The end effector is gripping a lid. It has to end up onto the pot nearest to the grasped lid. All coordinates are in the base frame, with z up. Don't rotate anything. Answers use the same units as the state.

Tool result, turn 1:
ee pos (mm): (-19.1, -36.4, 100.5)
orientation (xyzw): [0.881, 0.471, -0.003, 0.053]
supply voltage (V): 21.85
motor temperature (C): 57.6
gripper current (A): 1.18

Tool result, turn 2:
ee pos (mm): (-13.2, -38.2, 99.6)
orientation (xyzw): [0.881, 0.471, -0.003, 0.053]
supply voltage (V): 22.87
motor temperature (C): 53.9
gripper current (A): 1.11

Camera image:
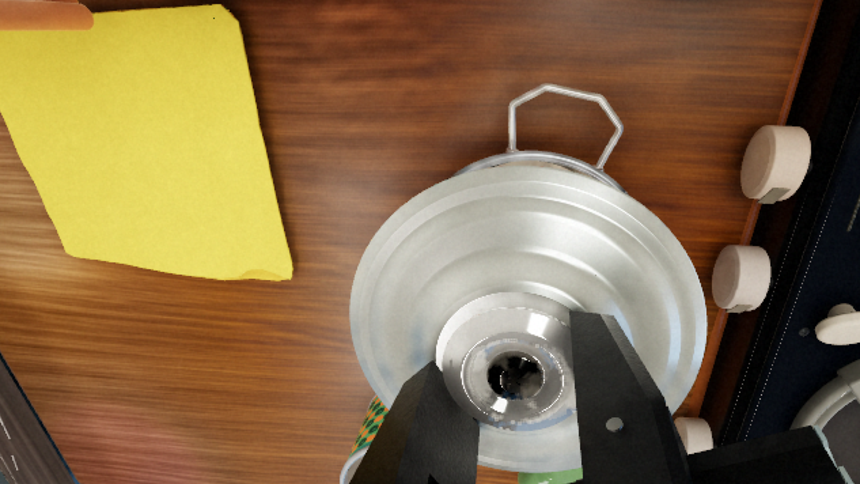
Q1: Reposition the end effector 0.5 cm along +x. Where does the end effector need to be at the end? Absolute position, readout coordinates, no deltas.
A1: (-8.2, -38.2, 99.6)
